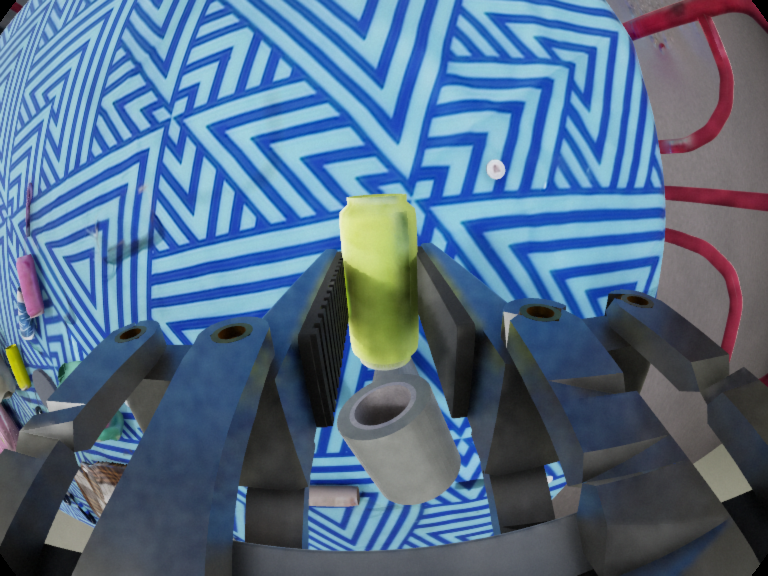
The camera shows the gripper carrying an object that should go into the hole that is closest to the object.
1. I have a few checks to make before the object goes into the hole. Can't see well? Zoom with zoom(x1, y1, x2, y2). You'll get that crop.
zoom(180, 140, 560, 520)
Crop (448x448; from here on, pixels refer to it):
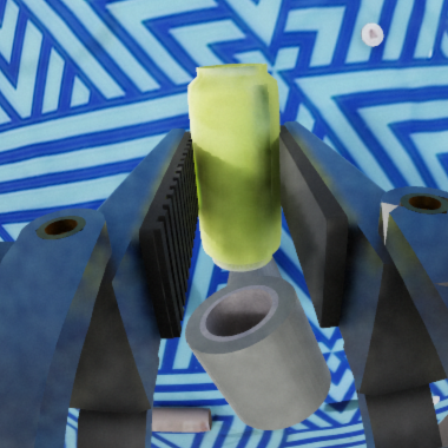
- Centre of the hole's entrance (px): (238, 311)
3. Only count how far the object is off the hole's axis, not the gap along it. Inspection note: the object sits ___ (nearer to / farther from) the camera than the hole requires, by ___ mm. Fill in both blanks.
Nearer to, 5.7 mm
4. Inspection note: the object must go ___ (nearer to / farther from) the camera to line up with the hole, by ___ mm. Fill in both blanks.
Farther from, 5.7 mm
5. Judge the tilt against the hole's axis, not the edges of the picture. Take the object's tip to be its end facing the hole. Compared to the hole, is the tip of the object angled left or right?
Left.
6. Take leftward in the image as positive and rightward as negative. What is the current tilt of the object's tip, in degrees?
18°
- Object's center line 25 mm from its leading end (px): (237, 178)
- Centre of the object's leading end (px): (242, 255)
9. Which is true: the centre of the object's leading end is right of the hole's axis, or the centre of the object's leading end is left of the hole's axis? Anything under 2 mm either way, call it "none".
Right
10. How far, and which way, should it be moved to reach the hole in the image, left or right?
9.4 mm left
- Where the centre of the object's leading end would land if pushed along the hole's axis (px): (267, 307)
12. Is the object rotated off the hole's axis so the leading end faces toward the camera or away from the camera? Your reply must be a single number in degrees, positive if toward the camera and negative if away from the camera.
-9
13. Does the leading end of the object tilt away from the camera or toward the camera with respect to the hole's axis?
Away
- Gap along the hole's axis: 21.5 mm
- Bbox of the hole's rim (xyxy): [205, 289, 272, 336]
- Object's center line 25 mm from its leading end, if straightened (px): (208, 182)
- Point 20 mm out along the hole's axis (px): (213, 265)
